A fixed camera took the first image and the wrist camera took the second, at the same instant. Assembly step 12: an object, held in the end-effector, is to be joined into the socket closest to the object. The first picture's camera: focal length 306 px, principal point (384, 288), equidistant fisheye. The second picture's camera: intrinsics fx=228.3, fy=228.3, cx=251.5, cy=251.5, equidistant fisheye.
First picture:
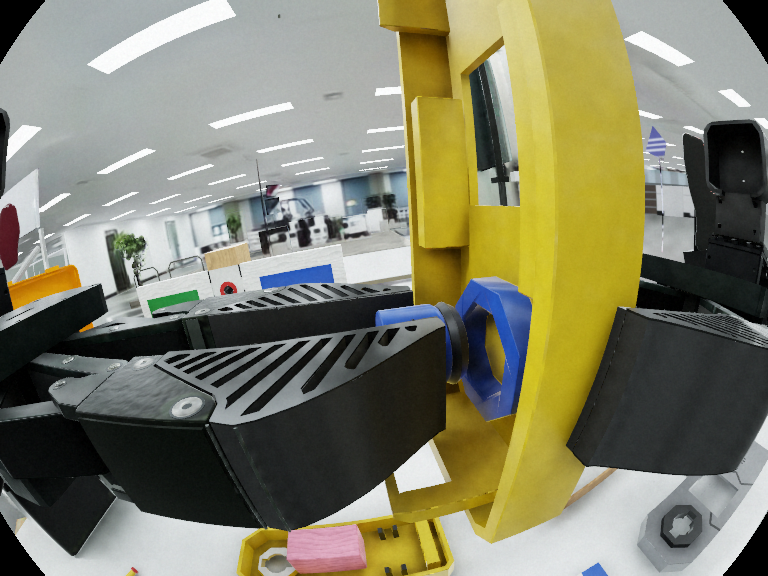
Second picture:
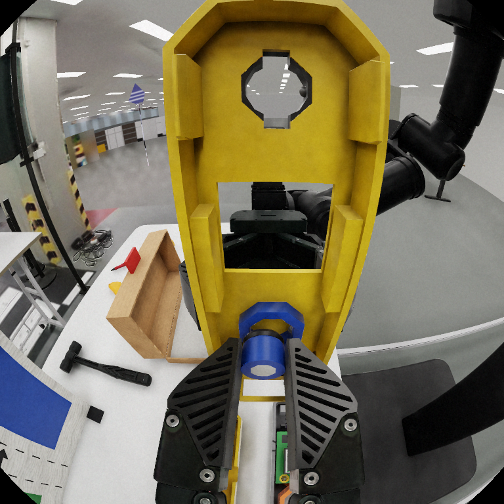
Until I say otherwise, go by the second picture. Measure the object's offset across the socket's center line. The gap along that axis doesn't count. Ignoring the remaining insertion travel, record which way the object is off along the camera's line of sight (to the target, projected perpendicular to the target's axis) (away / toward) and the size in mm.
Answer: Toward, 2.4 mm

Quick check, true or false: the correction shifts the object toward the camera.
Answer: False

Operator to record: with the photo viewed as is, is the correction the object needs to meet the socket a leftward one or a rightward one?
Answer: Rightward

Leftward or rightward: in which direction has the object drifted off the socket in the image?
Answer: Leftward

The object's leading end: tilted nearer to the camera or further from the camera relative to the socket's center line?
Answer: Nearer
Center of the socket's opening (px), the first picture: (479, 352)
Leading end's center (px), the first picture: (455, 341)
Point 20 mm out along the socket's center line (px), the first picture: (405, 364)
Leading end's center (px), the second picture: (263, 339)
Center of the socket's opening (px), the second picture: (271, 333)
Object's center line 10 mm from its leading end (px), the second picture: (263, 354)
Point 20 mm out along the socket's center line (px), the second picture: (271, 364)
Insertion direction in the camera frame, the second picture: [0.04, -0.52, 0.86]
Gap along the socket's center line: 5.5 mm
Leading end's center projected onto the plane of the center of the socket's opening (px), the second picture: (263, 331)
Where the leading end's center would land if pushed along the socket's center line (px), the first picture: (473, 338)

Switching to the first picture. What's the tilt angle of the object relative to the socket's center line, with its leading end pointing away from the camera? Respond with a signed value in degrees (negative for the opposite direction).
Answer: -1

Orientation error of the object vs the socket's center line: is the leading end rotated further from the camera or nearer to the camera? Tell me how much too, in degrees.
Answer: 1° nearer

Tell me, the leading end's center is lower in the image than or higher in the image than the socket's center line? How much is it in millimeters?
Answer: 4.0 mm higher

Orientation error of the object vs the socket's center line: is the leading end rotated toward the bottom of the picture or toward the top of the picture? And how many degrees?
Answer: 1° up
